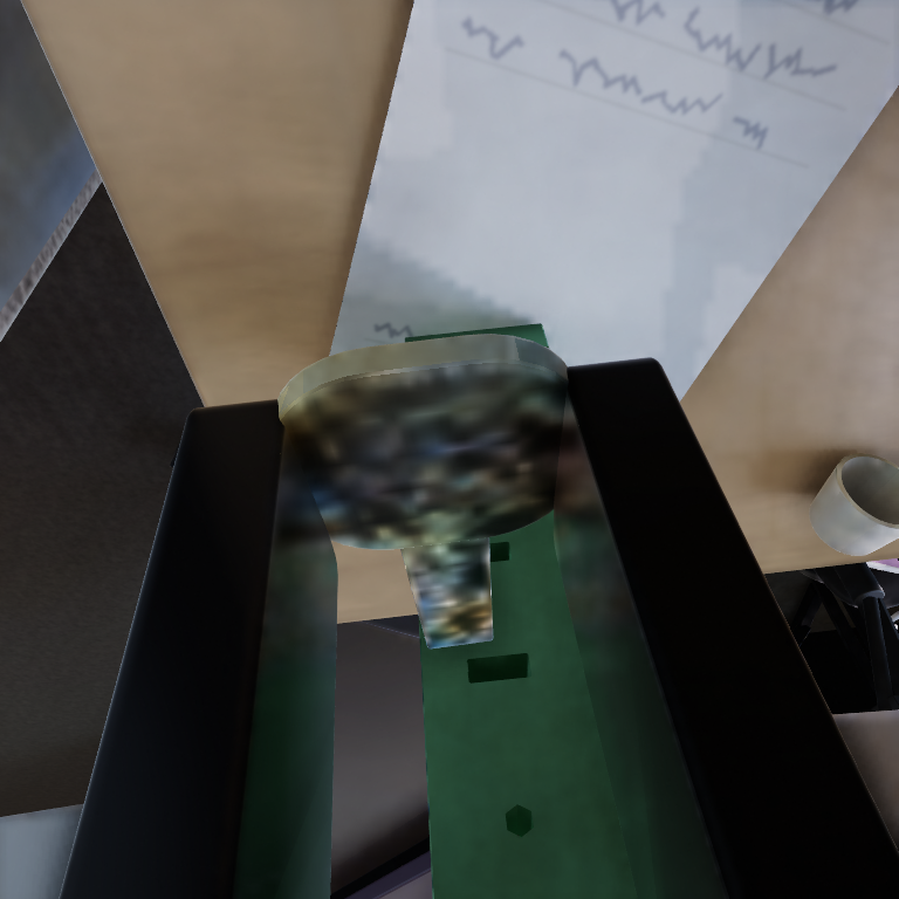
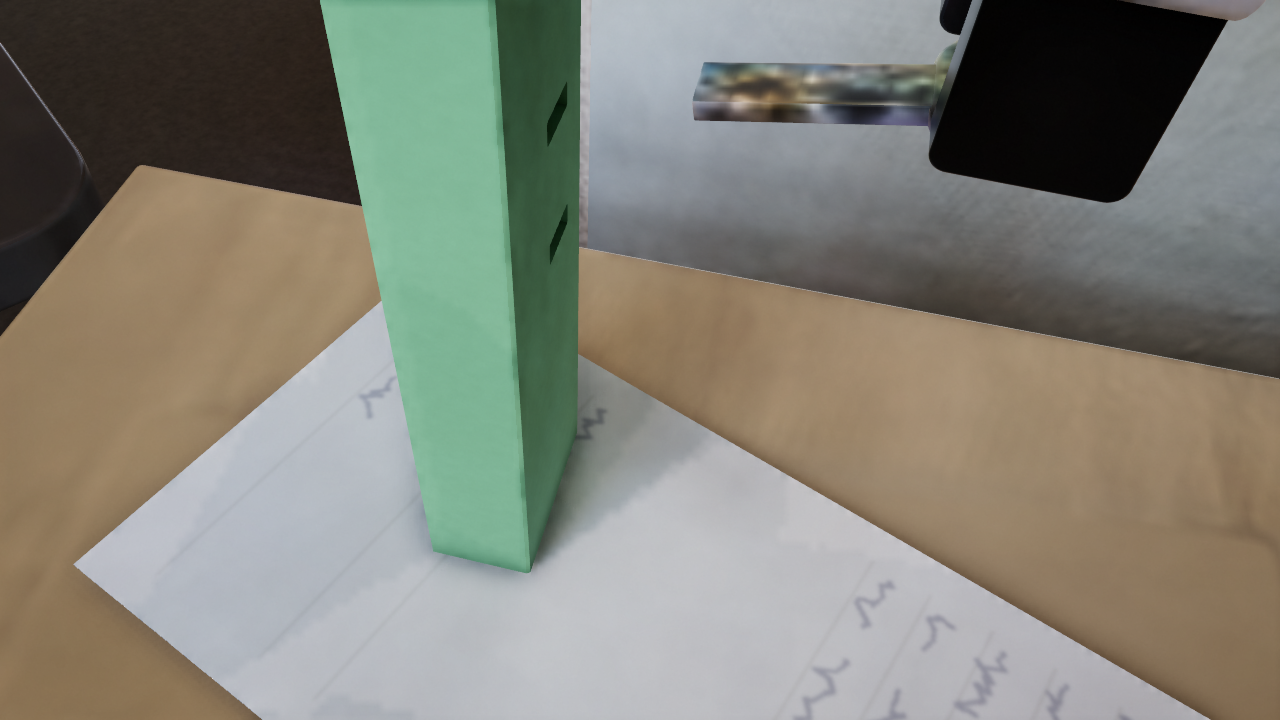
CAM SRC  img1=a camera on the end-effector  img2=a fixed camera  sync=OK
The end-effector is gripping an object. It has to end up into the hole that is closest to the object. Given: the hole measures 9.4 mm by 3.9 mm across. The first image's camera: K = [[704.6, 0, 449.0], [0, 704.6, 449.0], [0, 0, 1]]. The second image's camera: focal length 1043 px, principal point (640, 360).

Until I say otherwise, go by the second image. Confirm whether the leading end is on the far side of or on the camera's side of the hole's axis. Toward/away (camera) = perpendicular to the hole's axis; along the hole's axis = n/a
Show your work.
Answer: The second image: leading end at (698, 90), hole at (557, 114)
The first image: leading end at (459, 633), hole at (498, 667)
Let g be the gap along the axis, d the offset away from the second image's camera, and s the offset downward in the second image
s ≈ -6.0 mm
In the second image it looks 17.2 mm out along the axis: 0.97 g + 0.22 d = 17.2
In the first image it looks -4.9 mm across the axis (right is positive): -0.84 d + 0.54 s = -4.9
Solving: g = 17.3 mm, d = 2.0 mm
Final answer: far side

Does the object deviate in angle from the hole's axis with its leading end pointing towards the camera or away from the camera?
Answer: away

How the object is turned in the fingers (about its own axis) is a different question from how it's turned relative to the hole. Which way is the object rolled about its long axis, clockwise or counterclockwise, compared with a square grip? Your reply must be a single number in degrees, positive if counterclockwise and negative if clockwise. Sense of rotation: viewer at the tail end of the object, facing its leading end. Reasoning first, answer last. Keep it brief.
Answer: Across its leading end, its midline runs from (697, 80) to (699, 100)
Square in the fingers, that would run from (697, 80) to (699, 101)
So it's rolled about 1° counterclockwise
Final answer: 1

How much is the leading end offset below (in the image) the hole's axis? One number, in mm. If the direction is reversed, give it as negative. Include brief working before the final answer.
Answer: Leading end at (698, 90), hole at (557, 114)
Gap along the axis ≈ 17.3 mm
Pushed straight in, it lands at (568, 67)
Its miss has a component of 48.1 px up in the image
Scale that way ≈ 7.96 px/mm
Offset = 48.1 / 7.96 = 6.0 mm
Final answer: -6.0

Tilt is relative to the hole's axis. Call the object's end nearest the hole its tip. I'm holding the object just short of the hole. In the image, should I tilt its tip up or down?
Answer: Up

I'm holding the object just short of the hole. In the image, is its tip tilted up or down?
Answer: Down
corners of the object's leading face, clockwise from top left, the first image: (425, 626), (490, 617), (493, 640), (427, 649)
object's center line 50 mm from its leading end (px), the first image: (425, 388)
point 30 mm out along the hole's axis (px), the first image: (492, 546)
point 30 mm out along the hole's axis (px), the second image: (787, 157)
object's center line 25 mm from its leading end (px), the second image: (899, 95)
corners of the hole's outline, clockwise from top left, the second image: (567, 80), (567, 105), (547, 148), (546, 123)
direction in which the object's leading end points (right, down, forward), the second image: [-0.97, -0.08, 0.25]
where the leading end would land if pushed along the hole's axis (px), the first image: (466, 694)

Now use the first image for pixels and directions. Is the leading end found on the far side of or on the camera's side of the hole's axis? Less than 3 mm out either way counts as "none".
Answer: camera's side

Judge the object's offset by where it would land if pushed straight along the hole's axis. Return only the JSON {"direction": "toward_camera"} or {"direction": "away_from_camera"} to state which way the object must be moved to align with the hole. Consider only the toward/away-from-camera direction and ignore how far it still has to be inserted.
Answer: {"direction": "away_from_camera"}
